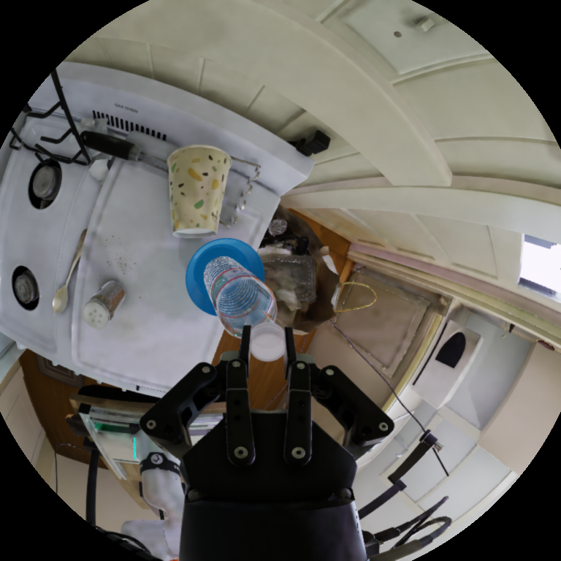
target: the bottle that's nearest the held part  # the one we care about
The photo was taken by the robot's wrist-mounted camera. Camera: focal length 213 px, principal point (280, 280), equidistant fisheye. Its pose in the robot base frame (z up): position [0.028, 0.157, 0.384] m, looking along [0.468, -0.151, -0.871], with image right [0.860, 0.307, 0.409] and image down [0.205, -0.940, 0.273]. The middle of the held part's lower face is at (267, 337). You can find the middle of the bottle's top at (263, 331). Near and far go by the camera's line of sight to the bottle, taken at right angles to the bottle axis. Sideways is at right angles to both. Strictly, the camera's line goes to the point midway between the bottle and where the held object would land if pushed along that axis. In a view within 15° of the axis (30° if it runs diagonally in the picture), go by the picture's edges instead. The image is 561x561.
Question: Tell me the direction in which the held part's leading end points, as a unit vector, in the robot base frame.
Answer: [0.32, 0.13, -0.94]
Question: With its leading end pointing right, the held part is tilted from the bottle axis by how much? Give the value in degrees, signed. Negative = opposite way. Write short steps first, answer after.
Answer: Leading end at (267, 337)
10 mm back along its center line: (267, 344)
If it were straight, that would be at (272, 343)
The difference has a component of 4.2 px left
At about 1.32 px/mm, that's 4.2 / 1.32 = 3.2 mm
Its back end leans asin(3.2 / 10) = 19° that way, so its leading end points right
Answer: 19
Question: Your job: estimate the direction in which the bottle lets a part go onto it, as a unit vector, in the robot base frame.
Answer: [0.00, 0.00, -1.00]
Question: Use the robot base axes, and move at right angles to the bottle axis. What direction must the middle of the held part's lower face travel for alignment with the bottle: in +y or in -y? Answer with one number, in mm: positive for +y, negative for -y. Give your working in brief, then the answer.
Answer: Move right ≈ 0.2 mm, along [0.67, 0.74, 0.00]
Move away from the camera ≈ -0.6 mm, along [0.74, -0.67, 0.00]
y: 0.2 × 0.74 + -0.6 × -0.67 = 0.6 mm
Answer: 0.6
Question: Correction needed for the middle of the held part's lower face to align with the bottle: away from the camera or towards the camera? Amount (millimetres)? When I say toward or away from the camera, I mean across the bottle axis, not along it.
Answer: towards, 0.6 mm
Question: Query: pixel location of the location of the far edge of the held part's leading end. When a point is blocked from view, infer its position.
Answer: (275, 349)
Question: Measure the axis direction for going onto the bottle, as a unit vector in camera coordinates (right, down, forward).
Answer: [-0.41, -0.27, 0.87]
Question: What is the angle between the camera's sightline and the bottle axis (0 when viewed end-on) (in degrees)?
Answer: 36°
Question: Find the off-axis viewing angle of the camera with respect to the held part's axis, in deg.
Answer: 34°
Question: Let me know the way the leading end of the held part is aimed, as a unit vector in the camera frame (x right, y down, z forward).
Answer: [-0.07, -0.32, 0.95]
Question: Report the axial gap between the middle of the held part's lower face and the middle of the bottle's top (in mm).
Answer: 9.1 mm
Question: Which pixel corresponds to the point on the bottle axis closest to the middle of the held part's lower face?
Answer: (267, 336)
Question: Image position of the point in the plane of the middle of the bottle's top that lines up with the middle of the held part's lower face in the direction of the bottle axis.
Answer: (263, 332)
